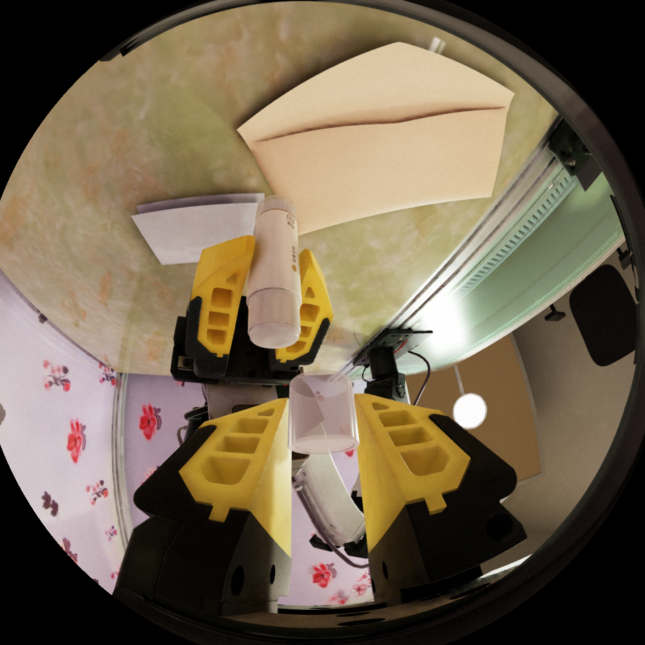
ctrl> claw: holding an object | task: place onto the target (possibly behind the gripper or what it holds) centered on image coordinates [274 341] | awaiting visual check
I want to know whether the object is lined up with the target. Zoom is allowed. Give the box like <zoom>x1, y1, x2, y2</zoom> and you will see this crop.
<zoom>220, 270, 450, 500</zoom>
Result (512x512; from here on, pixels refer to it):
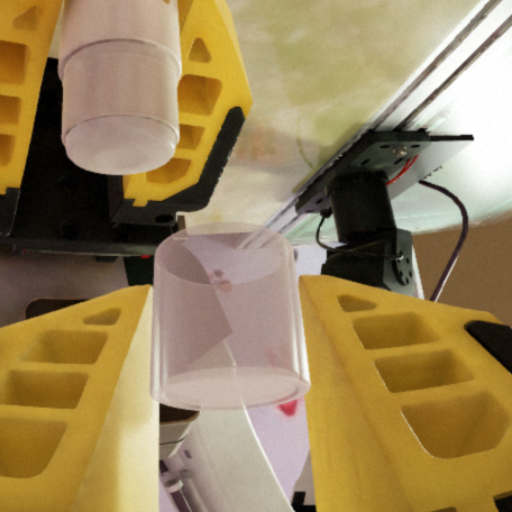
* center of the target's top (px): (122, 159)
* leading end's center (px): (224, 257)
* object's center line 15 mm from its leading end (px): (227, 333)
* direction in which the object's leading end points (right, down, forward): [-0.04, -0.73, 0.69]
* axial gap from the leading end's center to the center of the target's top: 19.0 mm
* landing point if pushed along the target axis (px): (212, 162)

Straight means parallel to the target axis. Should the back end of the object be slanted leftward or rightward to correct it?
It should be slanted rightward.

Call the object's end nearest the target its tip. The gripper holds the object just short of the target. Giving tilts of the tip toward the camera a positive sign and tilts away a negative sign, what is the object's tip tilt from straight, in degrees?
-16°

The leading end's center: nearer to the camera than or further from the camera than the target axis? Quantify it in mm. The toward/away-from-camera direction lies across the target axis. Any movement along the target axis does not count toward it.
5.3 mm further

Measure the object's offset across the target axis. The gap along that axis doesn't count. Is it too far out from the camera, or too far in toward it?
Too far out from the camera, 5.3 mm.
